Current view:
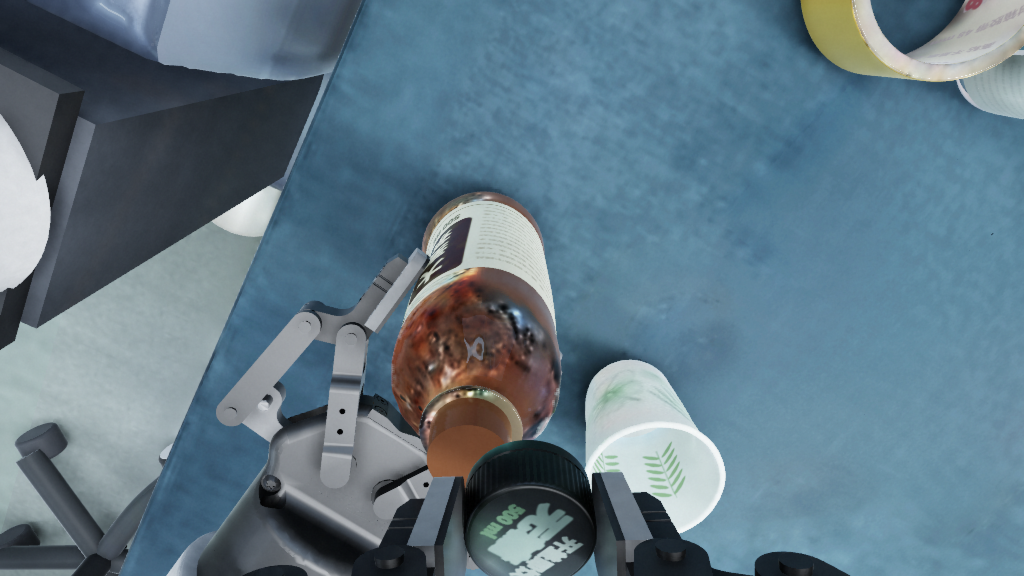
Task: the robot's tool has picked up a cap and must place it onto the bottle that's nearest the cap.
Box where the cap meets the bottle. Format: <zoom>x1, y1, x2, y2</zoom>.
<zoom>350, 236, 690, 576</zoom>
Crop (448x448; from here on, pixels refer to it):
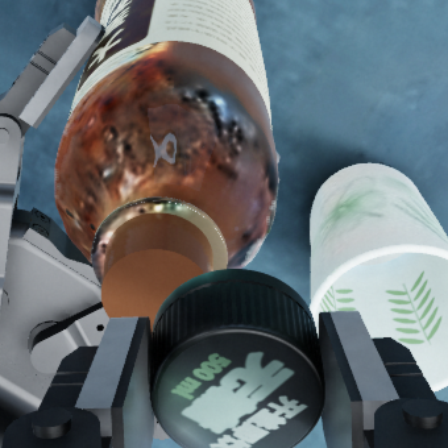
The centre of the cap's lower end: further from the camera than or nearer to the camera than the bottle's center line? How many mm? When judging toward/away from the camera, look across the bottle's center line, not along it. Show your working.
Leading end at (234, 336), bottle at (156, 296)
Gap along the axis ≈ 29.0 mm
Pushed straight on, it lands at (233, 248)
Its miss has a component of 53.1 px nearer to the camera
Scale that way ≈ 3.76 px/mm
Offset = 53.1 / 3.76 = 14.1 mm
So: Nearer, 14.1 mm
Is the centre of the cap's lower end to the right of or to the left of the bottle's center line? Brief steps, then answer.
Leading end at (234, 336), bottle at (156, 296)
Gap along the axis ≈ 29.0 mm
Pushed straight on, it lands at (233, 248)
Its miss has a component of 74.1 px to the right
Scale that way ≈ 4.5 px/mm
Offset = 74.1 / 4.5 = 16.5 mm
So: Right
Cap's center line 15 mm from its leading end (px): (235, 394)
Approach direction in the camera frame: [0.02, -0.37, 0.93]
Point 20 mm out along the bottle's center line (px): (148, 357)
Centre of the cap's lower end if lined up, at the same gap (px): (143, 390)
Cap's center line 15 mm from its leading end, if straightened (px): (234, 395)
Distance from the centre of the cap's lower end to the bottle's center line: 21.7 mm
